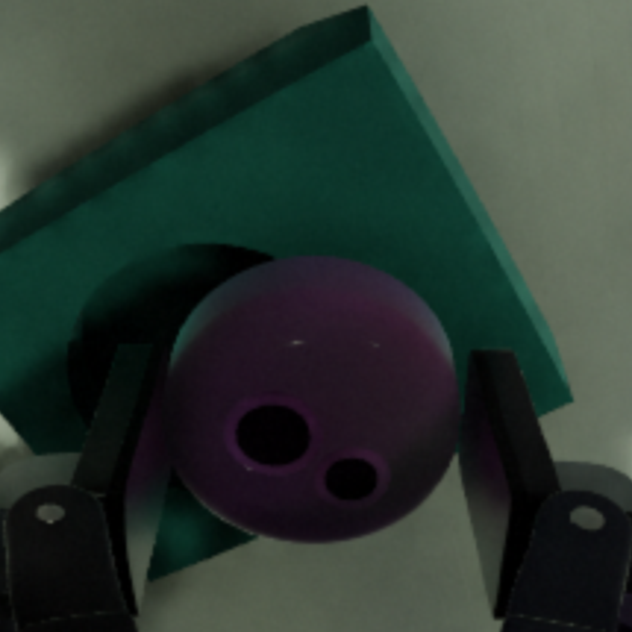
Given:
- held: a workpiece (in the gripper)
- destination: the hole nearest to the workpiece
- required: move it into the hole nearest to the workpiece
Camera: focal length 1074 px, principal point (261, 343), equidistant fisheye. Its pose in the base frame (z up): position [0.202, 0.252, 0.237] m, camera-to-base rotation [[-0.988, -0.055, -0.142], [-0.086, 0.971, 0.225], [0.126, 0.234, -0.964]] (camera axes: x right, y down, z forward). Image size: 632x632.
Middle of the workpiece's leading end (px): (310, 381)
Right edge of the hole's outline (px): (362, 395)
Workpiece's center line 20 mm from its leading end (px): (309, 458)
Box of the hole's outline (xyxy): [67, 243, 363, 494]
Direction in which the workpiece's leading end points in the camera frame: [0.05, -0.52, 0.85]
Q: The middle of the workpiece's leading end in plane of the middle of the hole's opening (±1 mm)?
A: No
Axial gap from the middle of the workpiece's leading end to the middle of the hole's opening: 9.1 mm
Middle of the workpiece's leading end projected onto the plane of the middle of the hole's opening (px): (311, 350)
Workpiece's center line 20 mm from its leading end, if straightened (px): (307, 460)
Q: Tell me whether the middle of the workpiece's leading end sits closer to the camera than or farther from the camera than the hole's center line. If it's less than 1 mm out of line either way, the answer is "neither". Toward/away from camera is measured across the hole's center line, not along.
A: Closer
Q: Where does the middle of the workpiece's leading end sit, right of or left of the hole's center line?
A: Right
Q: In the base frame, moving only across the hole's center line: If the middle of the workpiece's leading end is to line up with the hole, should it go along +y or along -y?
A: +y
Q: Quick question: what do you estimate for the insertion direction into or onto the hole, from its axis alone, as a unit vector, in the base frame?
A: [-0.15, -0.33, -0.93]
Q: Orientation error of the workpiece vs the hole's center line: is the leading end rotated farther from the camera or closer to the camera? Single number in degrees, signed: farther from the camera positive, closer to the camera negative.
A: +1.2
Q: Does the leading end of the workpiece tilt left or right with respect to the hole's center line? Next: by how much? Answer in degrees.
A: Left, 0.6 degrees
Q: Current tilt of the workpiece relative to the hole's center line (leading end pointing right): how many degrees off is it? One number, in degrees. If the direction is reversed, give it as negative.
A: -0.6
